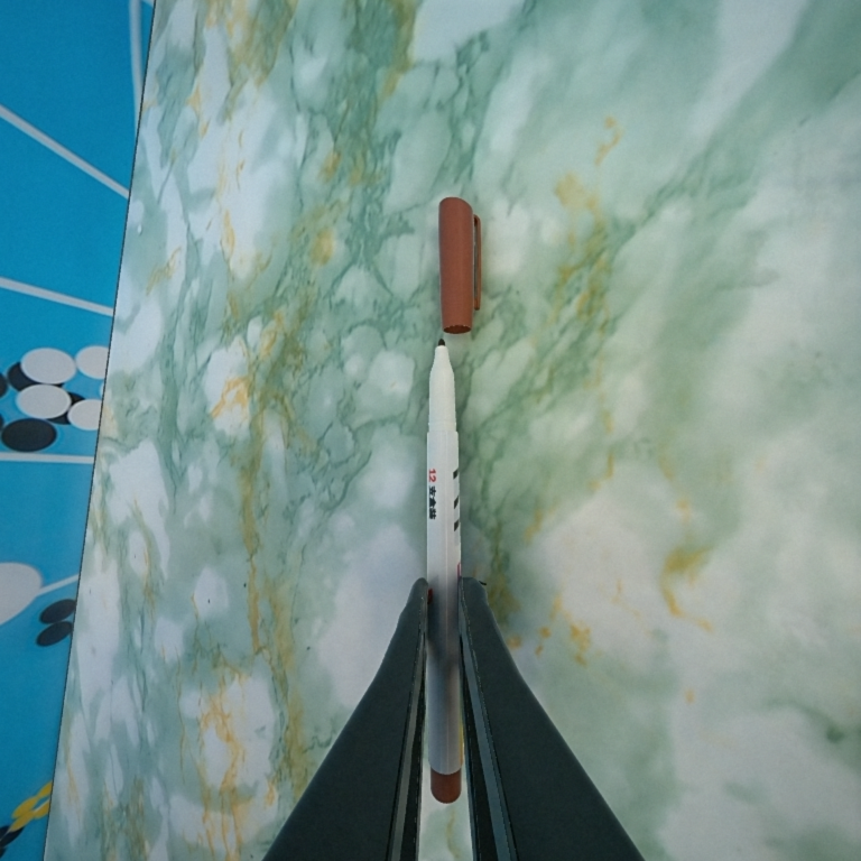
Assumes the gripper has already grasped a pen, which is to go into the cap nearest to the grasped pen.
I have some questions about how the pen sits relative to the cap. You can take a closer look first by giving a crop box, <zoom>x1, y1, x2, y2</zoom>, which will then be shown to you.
<zoom>360, 310, 480, 430</zoom>
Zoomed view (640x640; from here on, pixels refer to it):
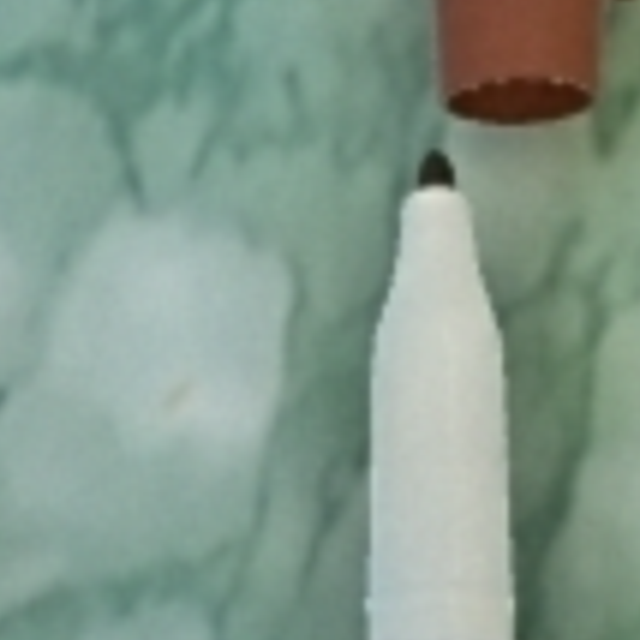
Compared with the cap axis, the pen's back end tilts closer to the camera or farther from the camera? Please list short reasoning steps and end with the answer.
If it were straight, the pen would be seen about 75° from end-on
It's seen about 64° from end-on
Its back end leans 75 - 64 = 11° closer to the camera, so its leading end points farther from the camera
Answer: Closer
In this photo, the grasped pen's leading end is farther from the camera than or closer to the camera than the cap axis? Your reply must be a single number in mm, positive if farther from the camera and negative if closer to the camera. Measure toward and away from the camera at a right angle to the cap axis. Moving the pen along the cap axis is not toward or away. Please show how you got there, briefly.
Leading end at [435, 150], cap at [519, 102]
Gap along the axis ≈ 3.1 mm
Pushed straight in, it lands at [435, 102]
Its miss has a component of 2.4 px closer to the camera
Scale that way ≈ 4.68 px/mm
Offset = 2.4 / 4.68 = 0.5 mm
Answer: -0.5
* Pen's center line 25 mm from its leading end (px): [439, 529]
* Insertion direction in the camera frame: [-0.01, -1.00, -0.02]
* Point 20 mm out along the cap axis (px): [523, 413]
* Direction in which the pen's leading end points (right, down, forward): [0.00, -0.99, 0.16]
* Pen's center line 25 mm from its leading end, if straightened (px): [440, 538]
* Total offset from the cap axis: 5.5 mm
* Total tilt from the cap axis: 10°
